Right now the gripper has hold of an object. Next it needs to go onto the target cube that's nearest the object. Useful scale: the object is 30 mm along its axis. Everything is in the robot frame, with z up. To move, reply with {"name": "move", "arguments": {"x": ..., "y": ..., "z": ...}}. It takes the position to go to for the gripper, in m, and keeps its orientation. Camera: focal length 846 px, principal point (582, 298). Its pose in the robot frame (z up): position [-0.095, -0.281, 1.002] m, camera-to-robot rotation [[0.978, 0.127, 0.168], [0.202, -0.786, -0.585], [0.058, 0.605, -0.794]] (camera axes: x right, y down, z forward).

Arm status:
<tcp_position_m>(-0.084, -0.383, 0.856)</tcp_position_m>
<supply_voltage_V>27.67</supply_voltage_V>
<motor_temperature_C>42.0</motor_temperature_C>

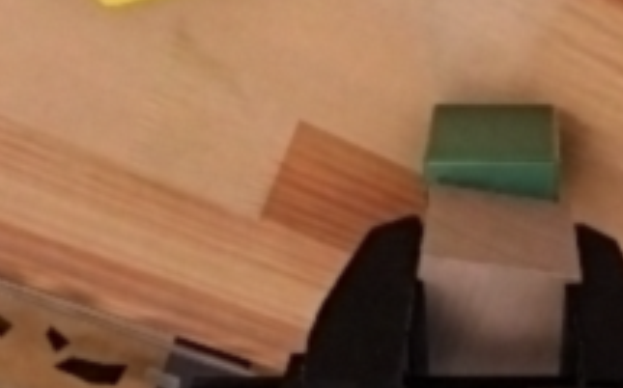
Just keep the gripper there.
{"name": "move", "arguments": {"x": -0.084, "y": -0.383, "z": 0.856}}

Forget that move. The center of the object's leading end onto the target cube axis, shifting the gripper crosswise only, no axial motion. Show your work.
Now at (-0.084, -0.383, 0.856)
Move by (-0.001, 0.006, 0.000)
x: -0.084 - 0.001 = -0.085
y: -0.383 + 0.006 = -0.377
z: 0.856 + 0.000 = 0.856
Final answer: {"name": "move", "arguments": {"x": -0.085, "y": -0.377, "z": 0.856}}
